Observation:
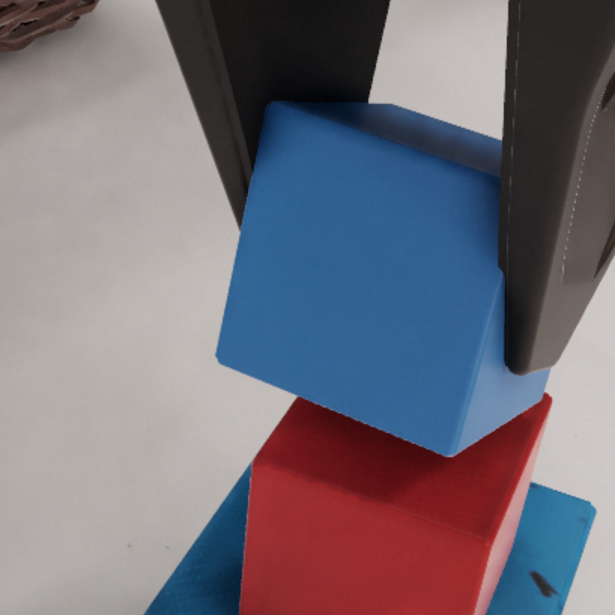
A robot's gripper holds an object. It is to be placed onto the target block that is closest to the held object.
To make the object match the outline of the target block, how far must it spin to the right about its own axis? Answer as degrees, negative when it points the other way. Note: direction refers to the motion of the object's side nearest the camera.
10
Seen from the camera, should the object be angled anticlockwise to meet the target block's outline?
Yes
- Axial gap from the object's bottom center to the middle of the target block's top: 6.0 mm
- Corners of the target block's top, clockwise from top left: (346, 321), (556, 392), (491, 546), (247, 460)
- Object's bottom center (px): (387, 384)
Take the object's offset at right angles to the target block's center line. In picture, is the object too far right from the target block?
No
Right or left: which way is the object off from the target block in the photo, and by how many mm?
Left, 3.8 mm
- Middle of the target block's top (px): (412, 424)
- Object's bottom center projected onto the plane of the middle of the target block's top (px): (379, 423)
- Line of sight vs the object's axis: 72°
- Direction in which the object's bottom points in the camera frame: [-0.27, 0.91, 0.32]
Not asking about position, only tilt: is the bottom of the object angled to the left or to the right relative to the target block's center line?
Left
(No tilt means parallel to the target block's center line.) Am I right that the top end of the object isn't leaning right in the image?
No
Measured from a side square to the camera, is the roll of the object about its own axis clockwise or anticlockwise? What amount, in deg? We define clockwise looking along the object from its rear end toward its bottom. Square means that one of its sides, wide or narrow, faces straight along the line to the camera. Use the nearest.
Clockwise, 21°
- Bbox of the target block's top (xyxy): [247, 321, 556, 546]
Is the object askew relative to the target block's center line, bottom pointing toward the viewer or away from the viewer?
Toward
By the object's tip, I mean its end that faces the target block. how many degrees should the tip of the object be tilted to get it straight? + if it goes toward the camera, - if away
-20°
